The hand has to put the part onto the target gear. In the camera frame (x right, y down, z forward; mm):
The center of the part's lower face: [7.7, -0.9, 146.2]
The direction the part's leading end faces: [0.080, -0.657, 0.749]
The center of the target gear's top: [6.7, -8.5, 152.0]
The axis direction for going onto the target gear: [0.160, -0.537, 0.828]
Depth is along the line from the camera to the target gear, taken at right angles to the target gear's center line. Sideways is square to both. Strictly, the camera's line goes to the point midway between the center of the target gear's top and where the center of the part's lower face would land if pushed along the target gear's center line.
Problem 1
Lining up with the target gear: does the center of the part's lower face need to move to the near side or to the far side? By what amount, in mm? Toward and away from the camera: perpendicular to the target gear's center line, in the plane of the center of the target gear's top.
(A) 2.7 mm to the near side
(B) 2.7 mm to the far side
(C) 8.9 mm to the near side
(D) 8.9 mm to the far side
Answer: A

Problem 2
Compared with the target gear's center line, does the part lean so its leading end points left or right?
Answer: left

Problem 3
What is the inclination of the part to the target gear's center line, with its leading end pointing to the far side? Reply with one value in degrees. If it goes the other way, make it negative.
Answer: -7

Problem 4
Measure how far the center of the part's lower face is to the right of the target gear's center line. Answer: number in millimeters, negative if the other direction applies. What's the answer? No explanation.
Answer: 3.0
